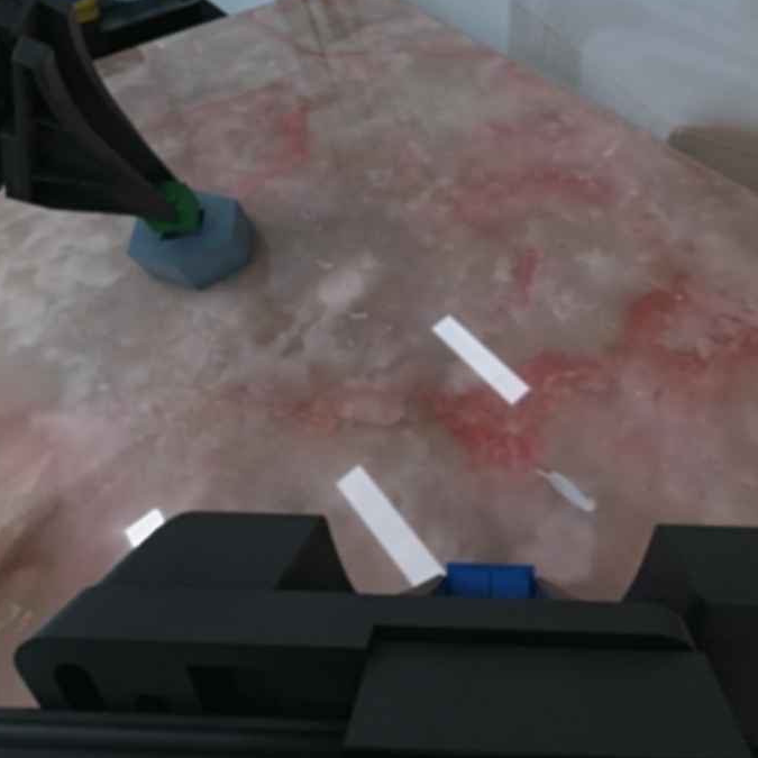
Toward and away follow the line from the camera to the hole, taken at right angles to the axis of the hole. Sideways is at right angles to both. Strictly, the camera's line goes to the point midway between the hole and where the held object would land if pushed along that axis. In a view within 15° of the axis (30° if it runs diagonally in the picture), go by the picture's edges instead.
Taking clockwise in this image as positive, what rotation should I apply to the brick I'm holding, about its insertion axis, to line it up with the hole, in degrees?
+4°
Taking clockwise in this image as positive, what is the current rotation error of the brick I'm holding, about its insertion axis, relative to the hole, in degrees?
-4°
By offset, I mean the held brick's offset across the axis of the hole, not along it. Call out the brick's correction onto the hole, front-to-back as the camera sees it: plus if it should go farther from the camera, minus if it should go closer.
+3.5 mm
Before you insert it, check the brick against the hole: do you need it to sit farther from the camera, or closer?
Farther
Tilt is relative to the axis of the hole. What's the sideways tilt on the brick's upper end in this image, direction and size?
Right, 3°
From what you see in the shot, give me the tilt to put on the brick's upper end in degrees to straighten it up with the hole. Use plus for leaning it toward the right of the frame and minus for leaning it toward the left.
-3°
